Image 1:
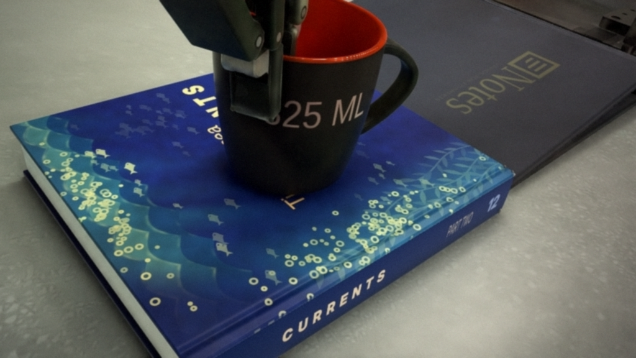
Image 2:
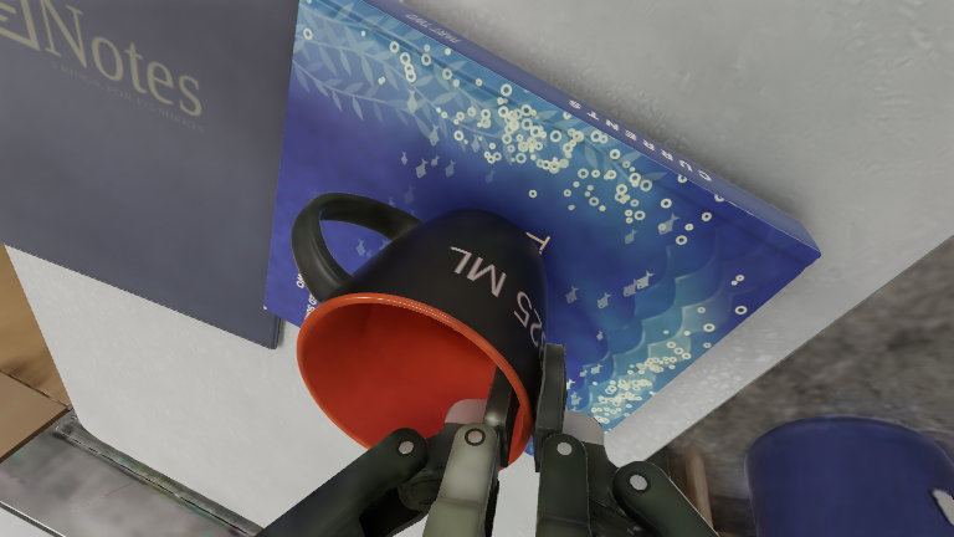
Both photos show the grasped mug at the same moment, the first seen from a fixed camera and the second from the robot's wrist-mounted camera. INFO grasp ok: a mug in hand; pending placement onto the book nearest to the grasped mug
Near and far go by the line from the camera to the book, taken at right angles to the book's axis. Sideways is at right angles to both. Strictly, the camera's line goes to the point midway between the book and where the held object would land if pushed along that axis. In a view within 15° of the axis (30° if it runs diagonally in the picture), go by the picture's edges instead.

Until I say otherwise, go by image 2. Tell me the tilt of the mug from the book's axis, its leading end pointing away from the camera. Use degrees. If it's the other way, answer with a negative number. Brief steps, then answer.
If it were straight, the mug would be seen about 38° from end-on
It's seen about 37° from end-on
Its tail end leans 38 - 37 = 1° nearer to the camera, so its leading end points further from the camera
Answer: 1
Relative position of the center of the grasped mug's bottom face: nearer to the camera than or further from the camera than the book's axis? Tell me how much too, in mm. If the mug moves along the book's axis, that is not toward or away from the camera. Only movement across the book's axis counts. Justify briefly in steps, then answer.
Image 2: leading end at (477, 271), book at (465, 290)
Image 1: leading end at (287, 157), book at (268, 148)
Let g be the gap along the axis, d the offset away from image 2's camera, and s the offset to the right in image 2
s ≈ 0.5 mm
In image 2 it looks -11.3 mm out along the axis: 0.65 g + 0.76 d = -11.3
In image 1 it looks 11.5 mm across the axis (right is positive): -0.63 d - 0.78 s = 11.5
Solving: g = 4.7 mm, d = -18.9 mm
Answer: 18.9 mm nearer
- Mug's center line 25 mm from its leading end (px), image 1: (290, 122)
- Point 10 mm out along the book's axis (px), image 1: (269, 135)
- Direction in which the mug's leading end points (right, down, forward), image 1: [-0.11, 0.79, 0.61]
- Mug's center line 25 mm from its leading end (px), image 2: (461, 299)
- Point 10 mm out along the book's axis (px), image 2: (460, 301)
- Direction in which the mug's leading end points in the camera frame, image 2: [0.29, -0.52, 0.80]
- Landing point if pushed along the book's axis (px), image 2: (479, 266)
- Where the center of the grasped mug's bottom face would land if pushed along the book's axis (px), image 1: (286, 164)
